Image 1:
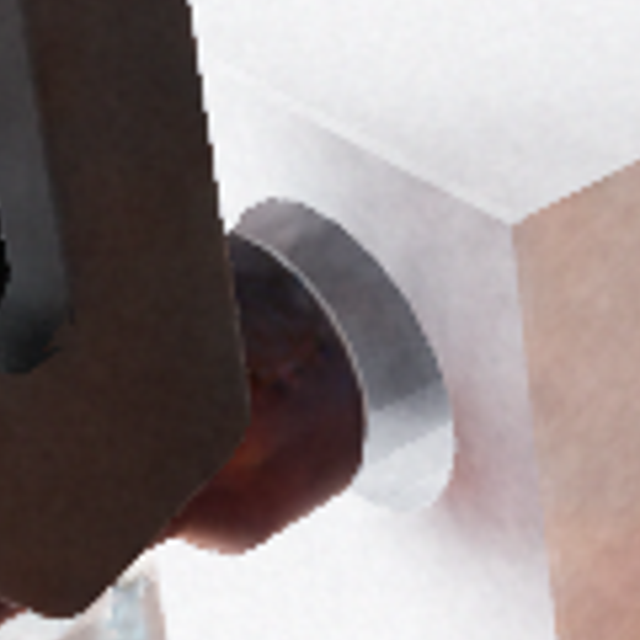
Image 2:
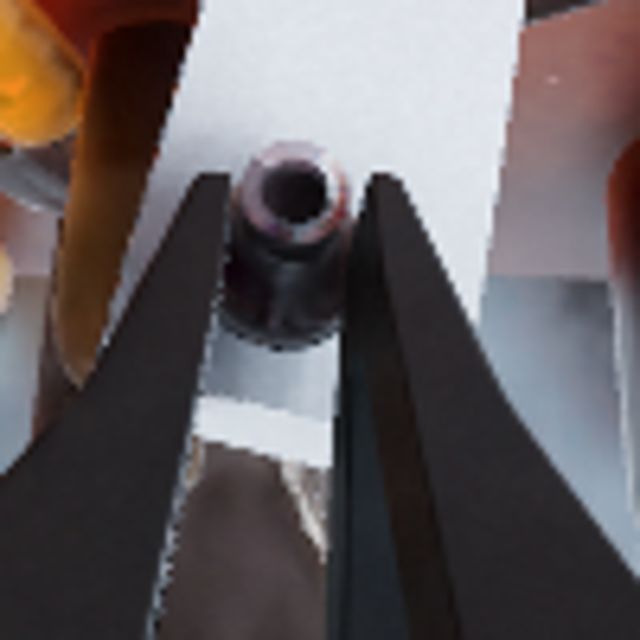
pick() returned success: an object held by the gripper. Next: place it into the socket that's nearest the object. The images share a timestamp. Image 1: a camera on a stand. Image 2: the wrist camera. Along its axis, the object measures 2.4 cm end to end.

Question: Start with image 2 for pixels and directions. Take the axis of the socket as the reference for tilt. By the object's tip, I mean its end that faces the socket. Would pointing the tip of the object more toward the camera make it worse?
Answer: Yes

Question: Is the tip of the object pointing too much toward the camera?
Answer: Yes

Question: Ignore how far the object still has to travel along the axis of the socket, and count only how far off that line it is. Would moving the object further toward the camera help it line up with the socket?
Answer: No

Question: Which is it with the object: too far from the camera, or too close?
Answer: Too close to the camera, 2 mm.

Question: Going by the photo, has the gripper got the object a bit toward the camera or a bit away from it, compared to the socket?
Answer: A bit toward the camera, 2 mm.
